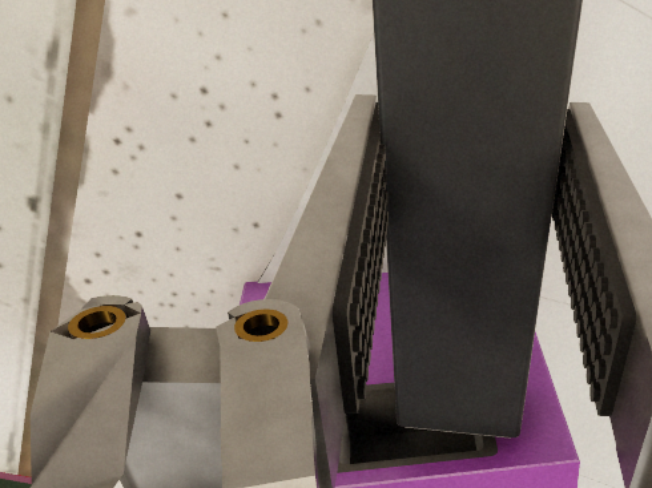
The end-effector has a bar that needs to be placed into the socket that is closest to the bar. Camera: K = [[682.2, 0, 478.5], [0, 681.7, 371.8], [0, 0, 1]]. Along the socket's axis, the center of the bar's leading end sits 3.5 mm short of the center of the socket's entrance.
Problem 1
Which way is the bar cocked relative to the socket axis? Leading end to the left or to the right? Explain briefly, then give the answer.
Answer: Leading end at x=462, y=401
50 mm back along its center line: x=468, y=263
If it were straight, that would be at x=456, y=250
The difference has a component of 10.8 px to the right
At about 4.07 px/mm, that's 10.8 / 4.07 = 2.7 mm
Its rear end leans asin(2.7 / 50) = 3° that way, so its leading end points to the left
Final answer: Left
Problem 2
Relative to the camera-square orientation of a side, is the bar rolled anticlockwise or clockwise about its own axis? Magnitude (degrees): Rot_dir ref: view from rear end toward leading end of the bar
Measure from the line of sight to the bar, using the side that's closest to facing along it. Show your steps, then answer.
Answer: Across its leading end, its midline runs from x=403, y=395 to x=521, y=407
Square to the camera, that would run from x=402, y=398 to x=521, y=403
So it's rolled about 4° clockwise
Final answer: Clockwise, 4°
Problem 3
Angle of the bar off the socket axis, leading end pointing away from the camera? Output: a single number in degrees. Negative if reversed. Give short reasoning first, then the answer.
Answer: Leading end at x=462, y=401
50 mm back along its center line: x=468, y=263
If it were straight, that would be at x=456, y=250
The difference has a component of 11.8 px nearer to the camera
At about 2.06 px/mm, that's 11.8 / 2.06 = 5.7 mm
Its rear end leans asin(5.7 / 50) = 7° that way, so its leading end points further from the camera
Final answer: 7
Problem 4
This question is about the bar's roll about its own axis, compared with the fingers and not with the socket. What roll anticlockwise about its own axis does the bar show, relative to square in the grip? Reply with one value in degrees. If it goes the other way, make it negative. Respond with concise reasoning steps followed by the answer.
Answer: Across its leading end, its midline runs from x=403, y=395 to x=521, y=407
Square in the fingers, that would run from x=402, y=400 to x=521, y=401
So it's rolled about 7° clockwise
Final answer: -7
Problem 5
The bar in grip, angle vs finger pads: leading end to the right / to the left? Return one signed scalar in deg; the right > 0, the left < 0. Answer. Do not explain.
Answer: 0
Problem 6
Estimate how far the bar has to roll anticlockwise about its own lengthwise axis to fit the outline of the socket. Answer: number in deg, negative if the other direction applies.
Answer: 13
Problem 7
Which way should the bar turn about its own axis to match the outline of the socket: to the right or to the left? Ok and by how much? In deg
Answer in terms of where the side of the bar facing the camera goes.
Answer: Right, 13°
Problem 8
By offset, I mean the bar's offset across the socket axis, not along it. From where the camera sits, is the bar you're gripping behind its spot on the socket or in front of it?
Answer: Behind
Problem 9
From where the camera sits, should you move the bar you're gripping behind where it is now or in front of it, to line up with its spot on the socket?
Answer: In front
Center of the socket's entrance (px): x=409, y=420
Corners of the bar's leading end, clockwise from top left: x=410, y=365, x=523, y=376, x=519, y=440, x=395, y=428
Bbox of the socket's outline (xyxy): [339, 380, 484, 465]
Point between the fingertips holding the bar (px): x=471, y=150
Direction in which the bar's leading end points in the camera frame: [-0.05, 0.70, 0.71]
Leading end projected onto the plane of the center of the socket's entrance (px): x=462, y=409
